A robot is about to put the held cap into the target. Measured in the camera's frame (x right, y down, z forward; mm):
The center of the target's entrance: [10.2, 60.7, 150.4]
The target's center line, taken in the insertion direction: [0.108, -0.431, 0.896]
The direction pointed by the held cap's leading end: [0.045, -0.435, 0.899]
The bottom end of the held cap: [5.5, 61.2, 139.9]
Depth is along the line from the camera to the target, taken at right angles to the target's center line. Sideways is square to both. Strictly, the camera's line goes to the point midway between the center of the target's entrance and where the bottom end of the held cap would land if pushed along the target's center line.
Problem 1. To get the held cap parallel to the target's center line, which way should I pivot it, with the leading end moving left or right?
Right
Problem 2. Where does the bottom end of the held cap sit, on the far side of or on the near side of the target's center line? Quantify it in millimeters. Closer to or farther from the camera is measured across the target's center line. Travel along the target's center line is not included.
Near side, 4.0 mm
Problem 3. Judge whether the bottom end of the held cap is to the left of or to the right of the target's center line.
Left
